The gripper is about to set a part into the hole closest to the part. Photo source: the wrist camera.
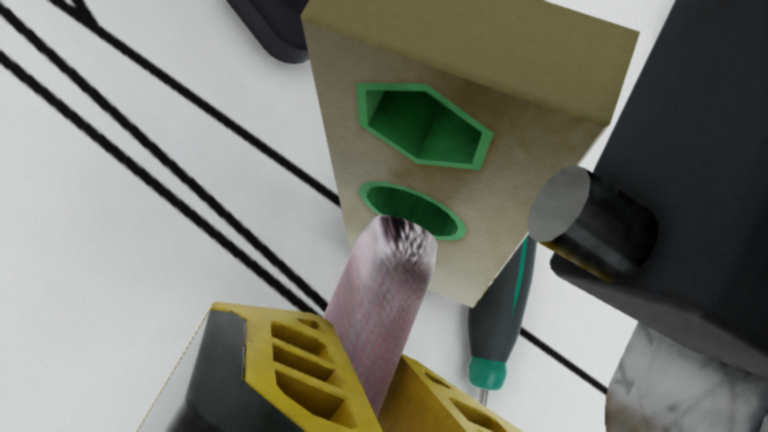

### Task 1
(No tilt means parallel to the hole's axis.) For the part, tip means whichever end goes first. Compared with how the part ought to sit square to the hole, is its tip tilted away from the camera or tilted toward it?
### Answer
Toward it
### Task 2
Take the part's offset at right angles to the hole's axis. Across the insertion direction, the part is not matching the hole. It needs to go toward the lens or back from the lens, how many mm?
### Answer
Back from the lens, 5.1 mm.
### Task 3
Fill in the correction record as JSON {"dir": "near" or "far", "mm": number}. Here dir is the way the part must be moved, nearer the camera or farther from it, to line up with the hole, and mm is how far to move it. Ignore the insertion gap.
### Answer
{"dir": "far", "mm": 5.1}
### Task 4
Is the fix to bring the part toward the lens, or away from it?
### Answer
Away from the lens, 5.1 mm.
